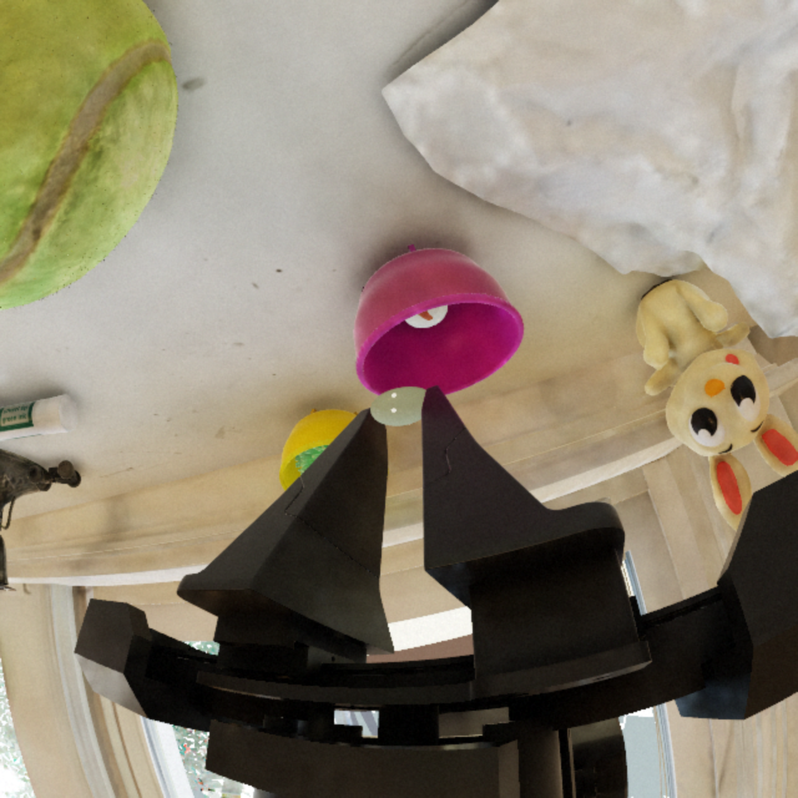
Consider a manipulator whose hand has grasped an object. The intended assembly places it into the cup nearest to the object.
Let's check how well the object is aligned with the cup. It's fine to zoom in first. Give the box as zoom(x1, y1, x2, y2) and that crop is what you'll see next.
zoom(100, 110, 580, 590)
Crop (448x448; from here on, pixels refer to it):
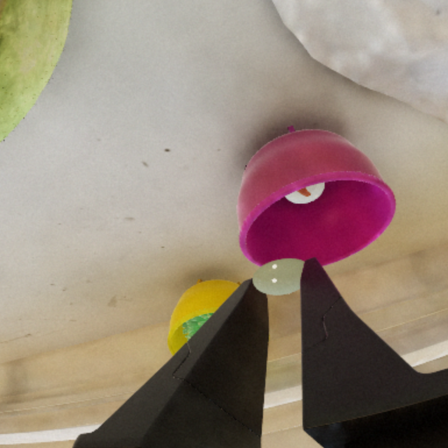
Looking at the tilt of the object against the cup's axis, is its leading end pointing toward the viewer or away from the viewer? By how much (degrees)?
Toward, 2°
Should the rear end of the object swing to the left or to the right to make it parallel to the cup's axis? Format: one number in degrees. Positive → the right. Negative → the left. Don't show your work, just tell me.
3
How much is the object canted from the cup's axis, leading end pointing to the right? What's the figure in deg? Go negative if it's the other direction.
3
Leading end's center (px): x=280, y=269
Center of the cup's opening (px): x=320, y=231
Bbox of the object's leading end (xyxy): [252, 255, 308, 280]
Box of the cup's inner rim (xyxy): [245, 181, 390, 269]
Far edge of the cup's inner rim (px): x=326, y=263
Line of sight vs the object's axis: 65°
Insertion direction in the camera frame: [-0.22, -0.87, 0.44]
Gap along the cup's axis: 1.11 cm
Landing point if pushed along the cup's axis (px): x=273, y=241
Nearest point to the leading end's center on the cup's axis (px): x=329, y=258
